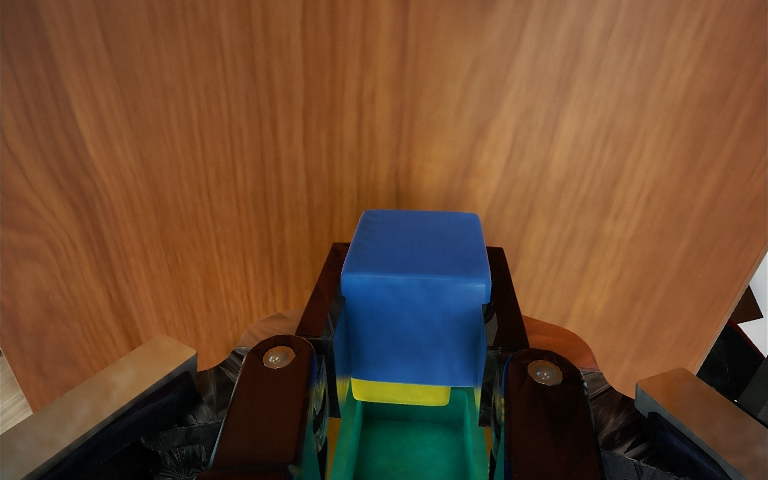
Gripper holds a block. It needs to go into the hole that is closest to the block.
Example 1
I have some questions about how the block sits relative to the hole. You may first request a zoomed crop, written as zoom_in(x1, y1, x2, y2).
zoom_in(230, 130, 580, 480)
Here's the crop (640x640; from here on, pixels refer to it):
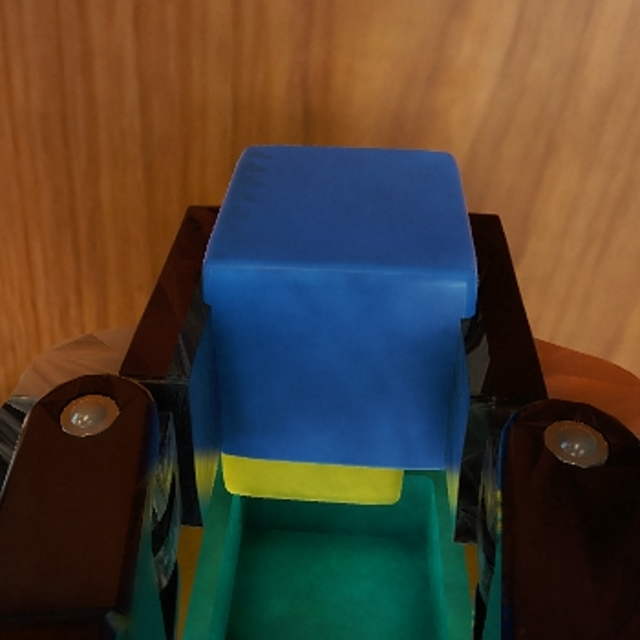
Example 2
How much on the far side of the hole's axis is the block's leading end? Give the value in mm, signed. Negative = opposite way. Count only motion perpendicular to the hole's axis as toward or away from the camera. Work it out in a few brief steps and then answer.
Leading end at (337, 383), hole at (331, 558)
Gap along the axis ≈ 33.6 mm
Pushed straight in, it lands at (333, 541)
Its miss has a component of 16.9 px farther from the camera
Scale that way ≈ 5.43 px/mm
Offset = 16.9 / 5.43 = 3.1 mm
=> 3.1
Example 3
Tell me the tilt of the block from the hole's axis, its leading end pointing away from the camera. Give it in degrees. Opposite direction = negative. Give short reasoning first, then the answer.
Leading end at (337, 383)
30 mm back along its center line: (341, 200)
If it were straight, that would be at (341, 198)
The difference has a component of 2.3 px closer to the camera
At about 3.89 px/mm, that's 2.3 / 3.89 = 0.6 mm
Its tail end leans asin(0.6 / 30) = 1° that way, so its leading end points farther from the camera
=> 1
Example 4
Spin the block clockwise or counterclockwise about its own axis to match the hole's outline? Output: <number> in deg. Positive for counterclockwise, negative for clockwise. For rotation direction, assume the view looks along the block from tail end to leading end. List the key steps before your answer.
Across its leading end, its midline runs from (233, 377) to (443, 390)
Matched to the hole, that would run from (233, 378) to (443, 388)
So it's rolled about 1° clockwise
=> 1
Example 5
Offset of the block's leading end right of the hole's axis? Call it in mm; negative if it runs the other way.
0.3
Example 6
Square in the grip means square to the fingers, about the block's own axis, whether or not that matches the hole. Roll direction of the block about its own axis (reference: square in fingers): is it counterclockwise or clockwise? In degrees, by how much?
Clockwise, 1 degree
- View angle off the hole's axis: 37 degrees
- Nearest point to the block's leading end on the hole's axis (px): (334, 399)
